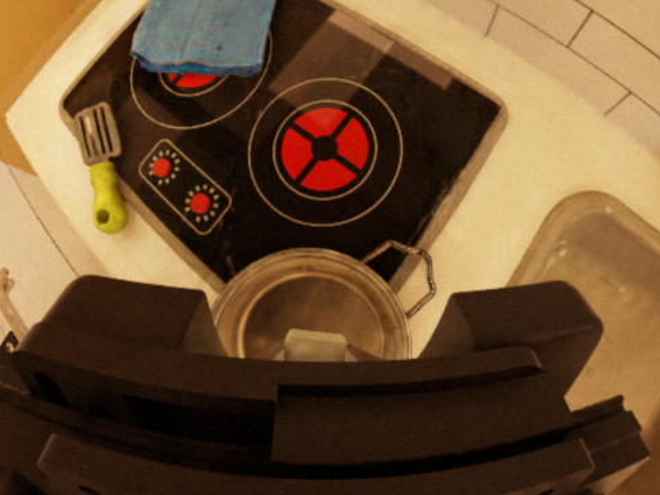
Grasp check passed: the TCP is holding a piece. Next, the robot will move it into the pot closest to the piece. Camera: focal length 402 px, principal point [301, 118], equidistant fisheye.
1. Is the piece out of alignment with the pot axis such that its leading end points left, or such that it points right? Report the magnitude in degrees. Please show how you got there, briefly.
Leading end at [313, 357]
10 mm back along its center line: [313, 362]
If it were straight, that would be at [310, 361]
The difference has a component of 2.8 px right
At about 2.45 px/mm, that's 2.8 / 2.45 = 1.1 mm
Its rear end leans asin(1.1 / 10) = 6° that way, so its leading end points left
Answer: 6° left
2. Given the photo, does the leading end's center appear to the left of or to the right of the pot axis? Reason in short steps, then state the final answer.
Leading end at [313, 357], pot at [303, 352]
Gap along the axis ≈ 12.6 mm
Pushed straight in, it lands at [317, 352]
Its miss has a component of 14.2 px right
Scale that way ≈ 2.15 px/mm
Offset = 14.2 / 2.15 = 6.6 mm
Answer: Right
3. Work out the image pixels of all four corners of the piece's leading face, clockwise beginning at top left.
[289, 327], [344, 333], [338, 385], [283, 379]
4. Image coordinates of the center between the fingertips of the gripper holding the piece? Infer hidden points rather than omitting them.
[311, 352]
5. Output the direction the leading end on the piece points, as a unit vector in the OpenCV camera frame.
[0.04, 0.36, 0.93]
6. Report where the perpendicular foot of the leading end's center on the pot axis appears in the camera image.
[298, 357]
